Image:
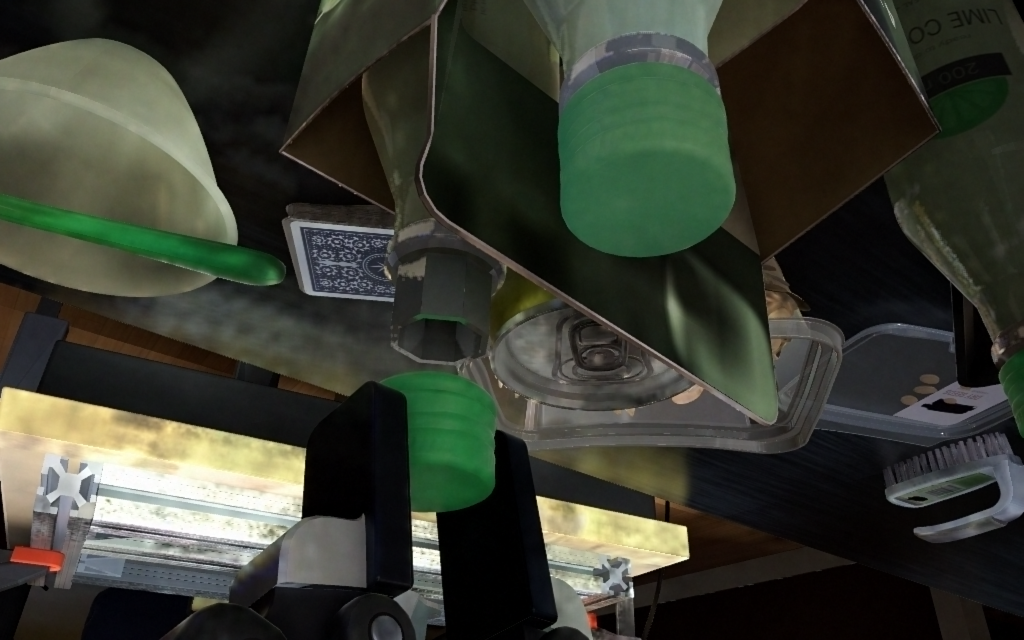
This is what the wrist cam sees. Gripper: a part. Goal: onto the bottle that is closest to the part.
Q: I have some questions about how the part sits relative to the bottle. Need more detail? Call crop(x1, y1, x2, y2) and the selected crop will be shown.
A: crop(270, 270, 530, 530)
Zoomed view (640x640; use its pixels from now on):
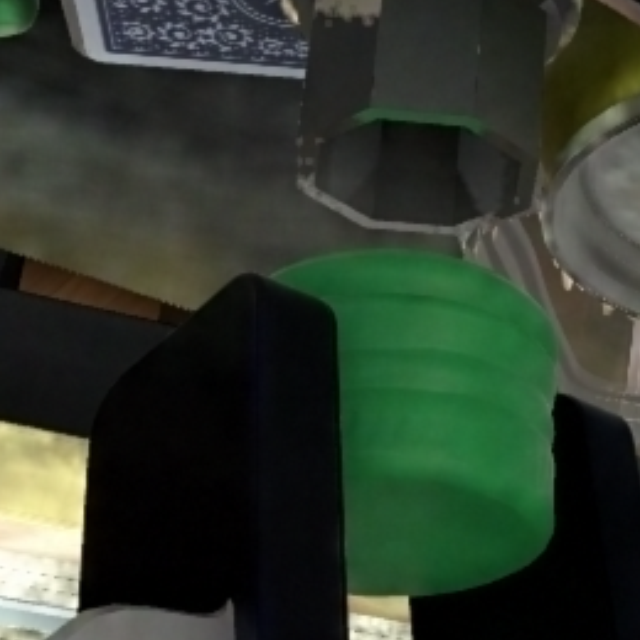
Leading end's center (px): (392, 321)
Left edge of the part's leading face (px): (227, 313)
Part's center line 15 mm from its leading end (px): (382, 501)
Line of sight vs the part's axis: 62°
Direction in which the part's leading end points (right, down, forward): [-0.01, -0.83, 0.56]
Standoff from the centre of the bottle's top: 12 mm
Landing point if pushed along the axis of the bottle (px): (405, 188)
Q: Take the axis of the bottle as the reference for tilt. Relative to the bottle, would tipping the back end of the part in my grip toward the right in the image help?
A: No
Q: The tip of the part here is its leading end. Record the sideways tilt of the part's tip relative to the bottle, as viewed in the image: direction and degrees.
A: Left, 2°
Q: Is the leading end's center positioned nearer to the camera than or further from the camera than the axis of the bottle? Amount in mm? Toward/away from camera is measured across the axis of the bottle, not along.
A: Further, 2 mm
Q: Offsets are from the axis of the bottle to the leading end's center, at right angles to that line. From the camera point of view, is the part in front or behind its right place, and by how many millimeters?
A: Behind, 2 mm
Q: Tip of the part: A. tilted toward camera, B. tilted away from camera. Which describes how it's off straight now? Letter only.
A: B
